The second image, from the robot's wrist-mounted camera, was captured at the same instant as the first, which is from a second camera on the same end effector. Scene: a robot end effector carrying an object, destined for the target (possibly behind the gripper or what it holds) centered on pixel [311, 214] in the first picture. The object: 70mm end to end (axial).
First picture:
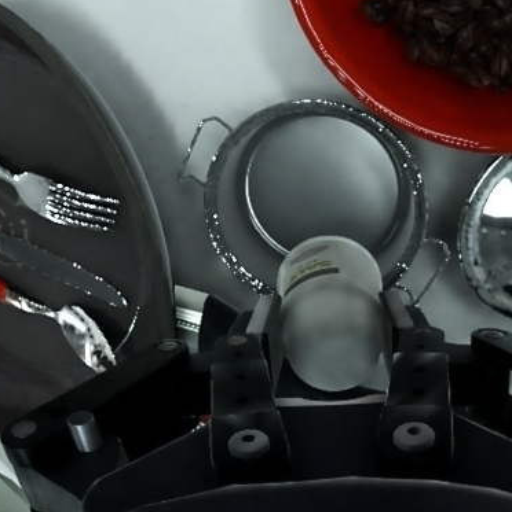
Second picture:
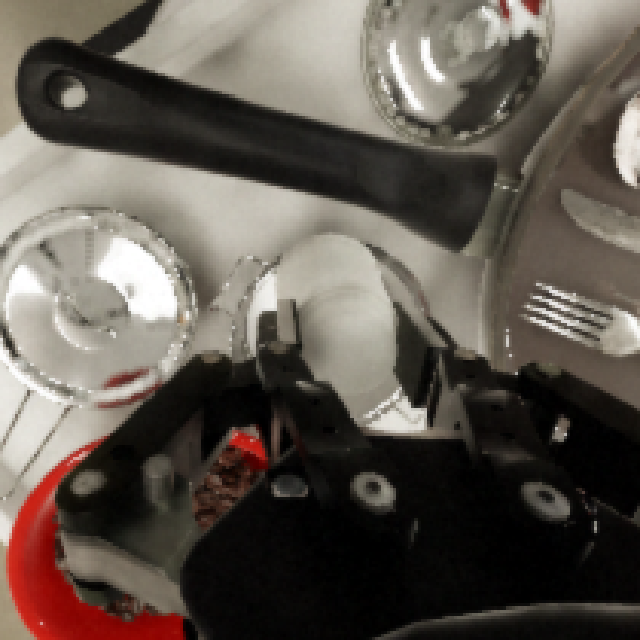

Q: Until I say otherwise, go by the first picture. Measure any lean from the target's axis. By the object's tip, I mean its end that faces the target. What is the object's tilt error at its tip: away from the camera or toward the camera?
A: The tip is off by 12° away from the camera.
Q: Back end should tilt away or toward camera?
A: away
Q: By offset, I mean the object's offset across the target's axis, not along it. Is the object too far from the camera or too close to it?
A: Too far from the camera, by 27.1 mm.
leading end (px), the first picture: (329, 285)
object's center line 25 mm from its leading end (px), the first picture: (330, 305)
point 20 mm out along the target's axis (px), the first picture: (304, 231)
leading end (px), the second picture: (326, 283)
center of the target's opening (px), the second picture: (332, 344)
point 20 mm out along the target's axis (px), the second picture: (345, 358)
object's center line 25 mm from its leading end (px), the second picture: (333, 305)
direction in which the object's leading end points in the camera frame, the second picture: [0.07, -0.43, 0.90]
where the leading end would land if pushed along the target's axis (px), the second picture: (322, 280)
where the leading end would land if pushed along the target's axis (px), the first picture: (331, 278)
